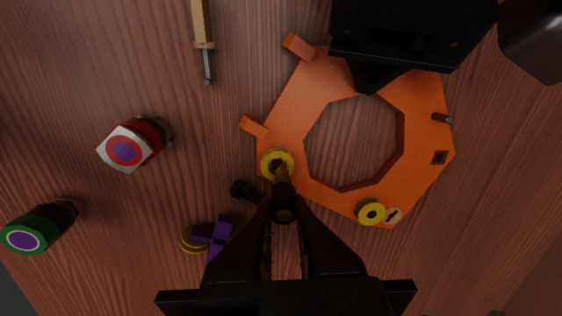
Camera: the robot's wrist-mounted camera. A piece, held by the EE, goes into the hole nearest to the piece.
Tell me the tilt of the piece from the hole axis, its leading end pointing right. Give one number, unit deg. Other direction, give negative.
7
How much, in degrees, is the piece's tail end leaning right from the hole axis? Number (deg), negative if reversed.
-7
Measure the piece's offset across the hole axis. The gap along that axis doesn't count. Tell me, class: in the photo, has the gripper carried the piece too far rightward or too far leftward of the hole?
It has carried it too far rightward.
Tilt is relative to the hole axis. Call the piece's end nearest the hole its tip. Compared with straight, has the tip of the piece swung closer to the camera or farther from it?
closer
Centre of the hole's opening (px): [277, 166]
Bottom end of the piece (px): [282, 170]
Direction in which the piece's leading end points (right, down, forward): [-0.02, -0.58, 0.82]
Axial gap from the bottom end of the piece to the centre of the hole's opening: 12.7 mm
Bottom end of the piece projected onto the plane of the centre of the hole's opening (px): [280, 164]
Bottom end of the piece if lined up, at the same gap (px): [278, 172]
